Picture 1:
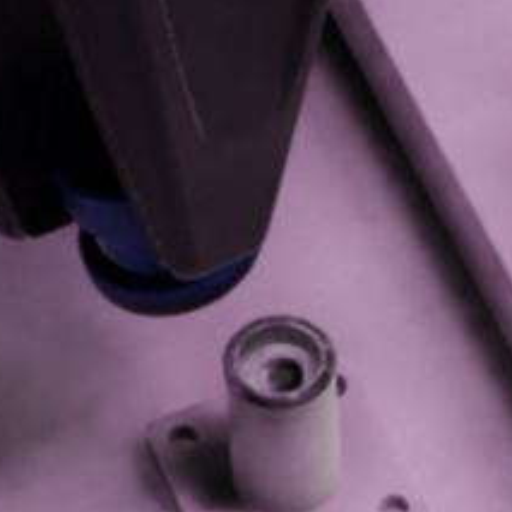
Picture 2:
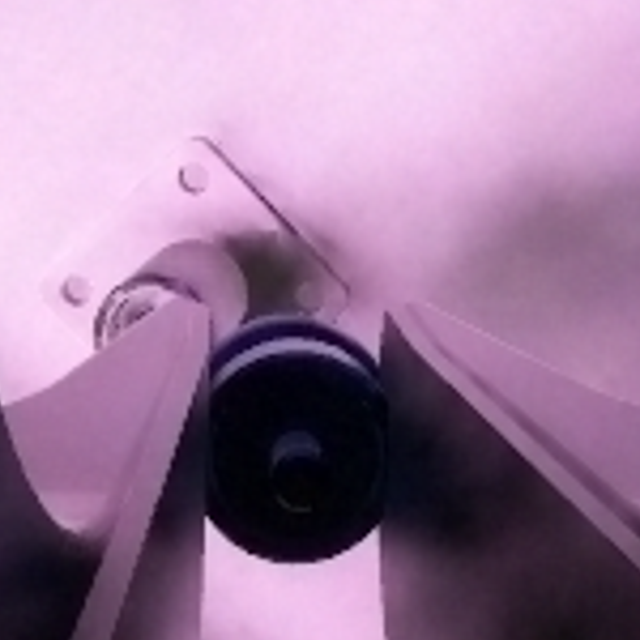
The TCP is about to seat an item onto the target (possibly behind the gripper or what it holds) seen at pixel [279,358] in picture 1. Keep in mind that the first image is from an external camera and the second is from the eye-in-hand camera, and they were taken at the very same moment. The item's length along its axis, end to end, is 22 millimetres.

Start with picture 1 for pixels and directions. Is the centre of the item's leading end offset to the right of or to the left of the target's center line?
Left

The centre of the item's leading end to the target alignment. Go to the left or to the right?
Right

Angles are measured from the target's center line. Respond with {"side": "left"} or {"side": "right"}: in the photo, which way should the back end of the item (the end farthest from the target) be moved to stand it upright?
{"side": "right"}

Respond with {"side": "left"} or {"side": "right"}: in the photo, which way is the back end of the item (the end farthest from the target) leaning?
{"side": "left"}

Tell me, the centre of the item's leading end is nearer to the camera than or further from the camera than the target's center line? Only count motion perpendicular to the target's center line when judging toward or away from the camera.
Further

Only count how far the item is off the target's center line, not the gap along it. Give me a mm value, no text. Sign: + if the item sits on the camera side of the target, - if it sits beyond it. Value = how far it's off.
-8.2
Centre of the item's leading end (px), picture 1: [176, 244]
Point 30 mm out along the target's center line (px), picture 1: [262, 105]
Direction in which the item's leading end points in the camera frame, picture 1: [0.22, 0.57, 0.79]
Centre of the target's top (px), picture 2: [152, 336]
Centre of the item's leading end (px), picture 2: [287, 417]
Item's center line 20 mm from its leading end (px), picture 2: [300, 476]
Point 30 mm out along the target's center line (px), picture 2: [42, 452]
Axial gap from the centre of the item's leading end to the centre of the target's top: 4.2 mm
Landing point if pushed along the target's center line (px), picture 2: [296, 402]
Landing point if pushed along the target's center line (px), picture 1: [179, 277]

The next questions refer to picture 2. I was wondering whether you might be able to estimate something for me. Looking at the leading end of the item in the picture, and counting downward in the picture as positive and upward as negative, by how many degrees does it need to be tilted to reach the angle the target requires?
-5°

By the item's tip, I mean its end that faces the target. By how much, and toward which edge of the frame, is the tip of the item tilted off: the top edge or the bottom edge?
5° toward the bottom edge
